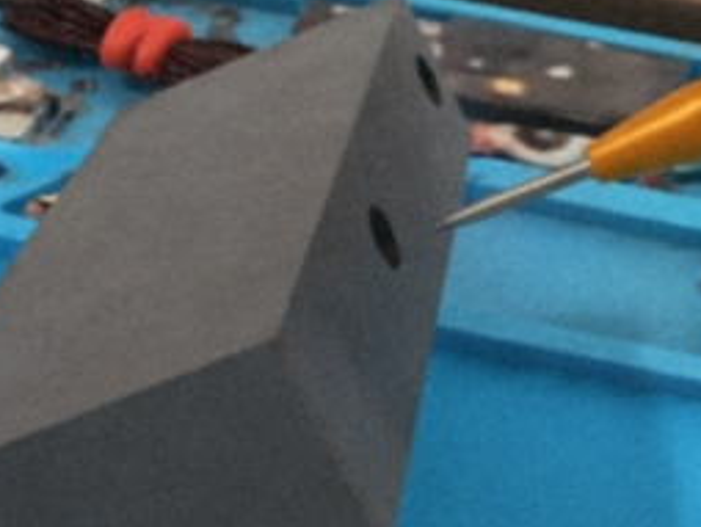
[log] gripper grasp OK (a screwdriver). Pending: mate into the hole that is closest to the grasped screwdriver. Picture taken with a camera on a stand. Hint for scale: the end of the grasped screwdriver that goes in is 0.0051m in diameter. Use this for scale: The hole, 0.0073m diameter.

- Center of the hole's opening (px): [384, 237]
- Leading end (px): [436, 228]
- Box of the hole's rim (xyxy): [368, 205, 400, 270]
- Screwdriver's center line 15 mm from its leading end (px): [565, 176]
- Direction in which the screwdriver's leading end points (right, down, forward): [-0.93, 0.38, 0.04]
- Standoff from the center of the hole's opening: 4.7 mm
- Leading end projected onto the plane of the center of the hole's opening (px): [396, 244]
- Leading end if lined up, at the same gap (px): [424, 221]
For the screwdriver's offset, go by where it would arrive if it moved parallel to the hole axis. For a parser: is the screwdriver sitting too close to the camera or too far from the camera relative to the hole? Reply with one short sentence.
It is too far from the camera.
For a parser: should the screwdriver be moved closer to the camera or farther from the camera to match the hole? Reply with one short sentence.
It should be moved closer to the camera.
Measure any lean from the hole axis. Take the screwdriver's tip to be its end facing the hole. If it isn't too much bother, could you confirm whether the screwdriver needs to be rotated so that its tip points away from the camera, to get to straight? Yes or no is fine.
Yes
